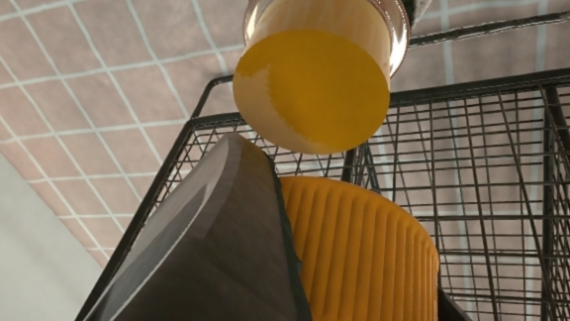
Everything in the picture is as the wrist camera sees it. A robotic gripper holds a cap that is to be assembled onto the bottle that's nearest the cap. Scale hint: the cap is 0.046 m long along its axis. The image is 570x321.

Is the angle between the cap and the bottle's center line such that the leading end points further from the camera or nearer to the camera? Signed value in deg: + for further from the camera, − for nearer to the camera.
-1

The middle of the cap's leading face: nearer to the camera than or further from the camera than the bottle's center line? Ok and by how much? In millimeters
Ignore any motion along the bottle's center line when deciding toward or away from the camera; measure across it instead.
further, 11.7 mm

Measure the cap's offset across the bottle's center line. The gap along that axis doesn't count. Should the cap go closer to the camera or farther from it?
Closer

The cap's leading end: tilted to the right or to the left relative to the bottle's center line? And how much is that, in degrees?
0°
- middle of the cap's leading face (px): [319, 248]
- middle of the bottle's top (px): [307, 98]
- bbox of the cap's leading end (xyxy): [215, 172, 438, 306]
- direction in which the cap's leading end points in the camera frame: [0.27, -0.64, 0.72]
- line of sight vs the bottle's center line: 38°
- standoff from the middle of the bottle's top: 19.3 mm
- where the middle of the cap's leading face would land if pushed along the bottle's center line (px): [332, 155]
